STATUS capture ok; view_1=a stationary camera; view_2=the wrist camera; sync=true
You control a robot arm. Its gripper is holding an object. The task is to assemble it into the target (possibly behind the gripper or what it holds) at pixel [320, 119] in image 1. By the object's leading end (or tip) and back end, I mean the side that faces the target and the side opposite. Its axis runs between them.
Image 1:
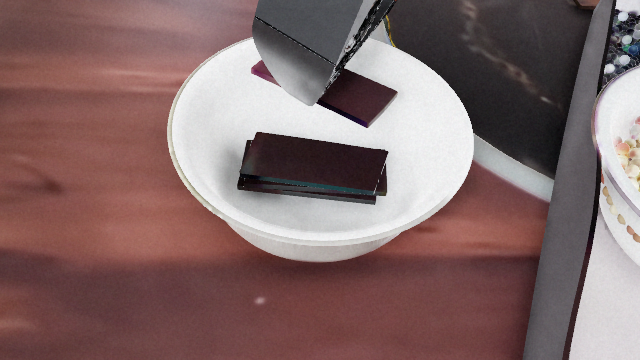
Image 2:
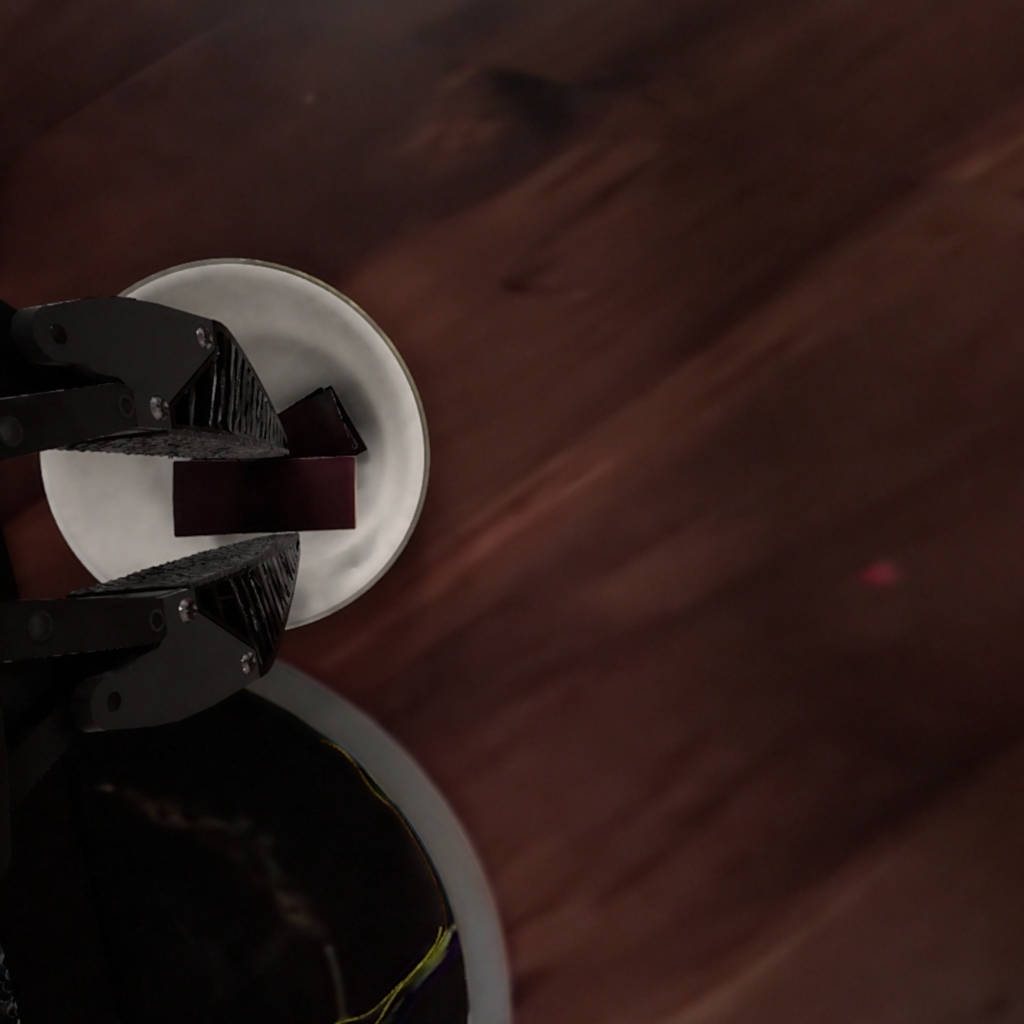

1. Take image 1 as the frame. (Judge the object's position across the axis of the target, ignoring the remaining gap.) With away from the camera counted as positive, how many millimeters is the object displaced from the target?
15.8 mm
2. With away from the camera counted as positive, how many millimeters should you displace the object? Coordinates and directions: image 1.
-15.8 mm
